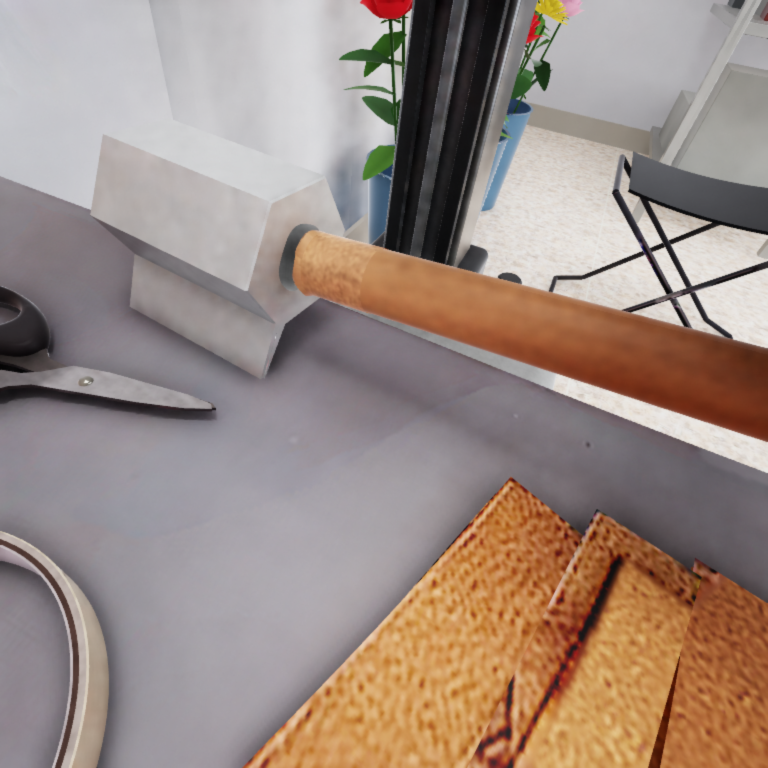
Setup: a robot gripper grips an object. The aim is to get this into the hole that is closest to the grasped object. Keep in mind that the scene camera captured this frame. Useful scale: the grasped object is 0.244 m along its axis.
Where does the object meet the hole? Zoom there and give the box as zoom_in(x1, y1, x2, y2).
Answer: zoom_in(200, 70, 550, 420)
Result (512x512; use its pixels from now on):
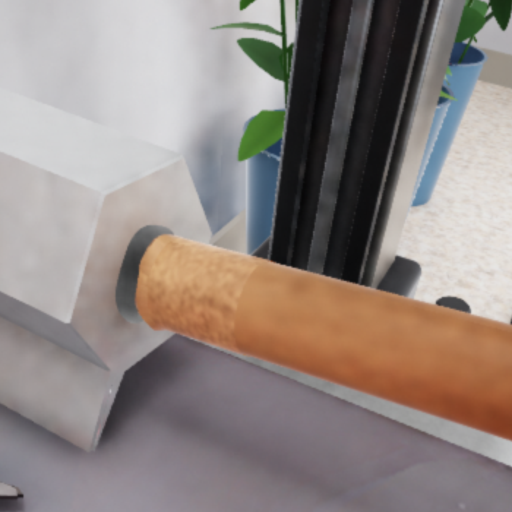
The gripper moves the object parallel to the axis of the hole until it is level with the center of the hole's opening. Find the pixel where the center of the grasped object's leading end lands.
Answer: [147, 274]
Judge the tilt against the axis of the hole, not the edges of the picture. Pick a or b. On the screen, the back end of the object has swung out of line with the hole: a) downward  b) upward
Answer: b
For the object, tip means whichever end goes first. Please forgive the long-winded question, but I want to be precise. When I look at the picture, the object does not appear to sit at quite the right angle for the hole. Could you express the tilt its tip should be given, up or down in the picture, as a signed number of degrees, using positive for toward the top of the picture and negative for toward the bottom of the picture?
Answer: +6.2°
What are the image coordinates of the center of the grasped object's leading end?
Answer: [161, 280]
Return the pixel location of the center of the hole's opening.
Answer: [148, 273]
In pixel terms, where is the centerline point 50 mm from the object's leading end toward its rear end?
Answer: [395, 348]
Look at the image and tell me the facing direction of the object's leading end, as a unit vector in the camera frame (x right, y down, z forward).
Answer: [-0.87, -0.34, 0.37]
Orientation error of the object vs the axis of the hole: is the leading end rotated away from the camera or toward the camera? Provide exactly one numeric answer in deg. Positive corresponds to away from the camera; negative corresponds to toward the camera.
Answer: 4.1
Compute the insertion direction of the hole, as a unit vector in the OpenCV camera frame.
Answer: [-0.86, -0.43, 0.28]
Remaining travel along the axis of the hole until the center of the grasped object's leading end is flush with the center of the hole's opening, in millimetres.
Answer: 3.4 mm
